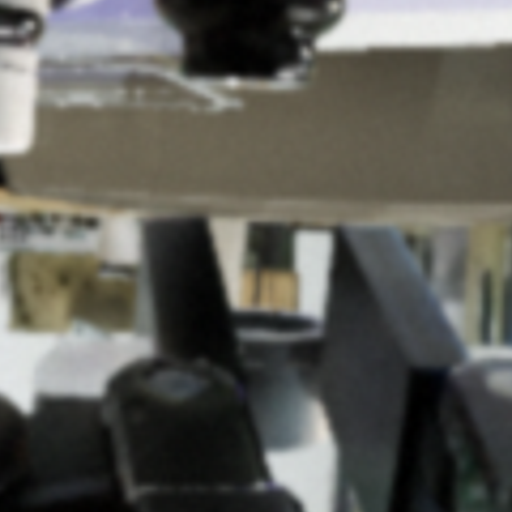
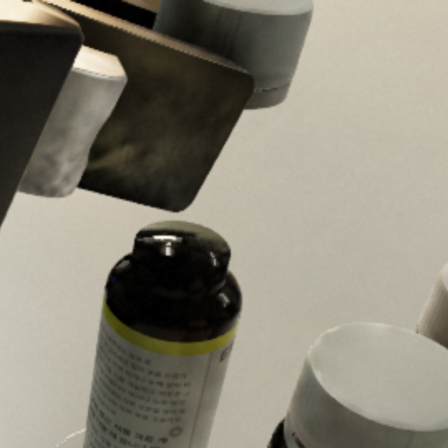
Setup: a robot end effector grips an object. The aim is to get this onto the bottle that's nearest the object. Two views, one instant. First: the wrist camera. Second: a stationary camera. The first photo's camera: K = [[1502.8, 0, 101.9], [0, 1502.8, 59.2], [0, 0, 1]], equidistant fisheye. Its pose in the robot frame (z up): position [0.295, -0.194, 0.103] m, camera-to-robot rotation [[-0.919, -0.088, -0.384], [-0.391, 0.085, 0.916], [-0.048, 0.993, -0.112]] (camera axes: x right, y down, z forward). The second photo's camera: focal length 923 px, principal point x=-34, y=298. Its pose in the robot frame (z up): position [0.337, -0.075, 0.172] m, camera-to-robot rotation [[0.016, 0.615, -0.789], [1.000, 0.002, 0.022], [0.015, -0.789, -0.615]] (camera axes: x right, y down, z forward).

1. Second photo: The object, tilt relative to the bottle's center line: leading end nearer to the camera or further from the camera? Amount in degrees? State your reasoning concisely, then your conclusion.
If it were straight, the object would be seen about 66° from end-on
It's seen about 71° from end-on
Its tail end leans 71 - 66 = 5° further from the camera, so its leading end points nearer to the camera
=> 5 deg nearer
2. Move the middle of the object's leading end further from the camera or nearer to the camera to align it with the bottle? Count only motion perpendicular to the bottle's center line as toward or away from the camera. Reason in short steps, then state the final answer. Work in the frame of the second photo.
The second photo: leading end at x=214, y=80, bottle at x=182, y=246
The first photo: leading end at x=251, y=321, bottle at x=247, y=81
Let g be the gap along the axis, d the offset away from the second photo's camera, and s the offset to the right in the second photo
s ≈ 0.0 mm
In the second photo it looks 25.4 mm out along the axis: 0.83 g + 0.55 d = 25.4
In the first photo it looks 1.7 mm across the axis (right is positive): 0.7 d - 0.72 s = 1.7
Solving: g = 29.0 mm, d = 2.4 mm
=> Nearer
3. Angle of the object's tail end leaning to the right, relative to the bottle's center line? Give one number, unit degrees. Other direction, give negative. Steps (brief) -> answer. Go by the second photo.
Leading end at x=214, y=80
10 mm back along its center line: x=233, y=14
If it were straight, that would be at x=227, y=15
The difference has a component of 6.1 px to the right
At about 7.13 px/mm, that's 6.1 / 7.13 = 0.9 mm
Its tail end leans asin(0.9 / 10) = 5° that way, so its leading end points to the left
=> 5
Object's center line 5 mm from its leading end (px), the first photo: x=248, y=362
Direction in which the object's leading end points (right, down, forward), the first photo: [0.05, -1.00, 0.00]
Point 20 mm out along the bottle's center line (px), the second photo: x=202, y=139
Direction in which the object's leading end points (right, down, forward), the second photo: [-0.12, 0.81, 0.57]
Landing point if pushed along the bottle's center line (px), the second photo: x=183, y=238
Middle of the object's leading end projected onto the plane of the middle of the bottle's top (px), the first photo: x=261, y=83
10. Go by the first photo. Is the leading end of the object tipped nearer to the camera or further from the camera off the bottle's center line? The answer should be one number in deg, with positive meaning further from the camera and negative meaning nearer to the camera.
-6
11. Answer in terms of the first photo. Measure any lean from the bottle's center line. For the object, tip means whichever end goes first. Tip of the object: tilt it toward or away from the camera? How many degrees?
Away, 6°
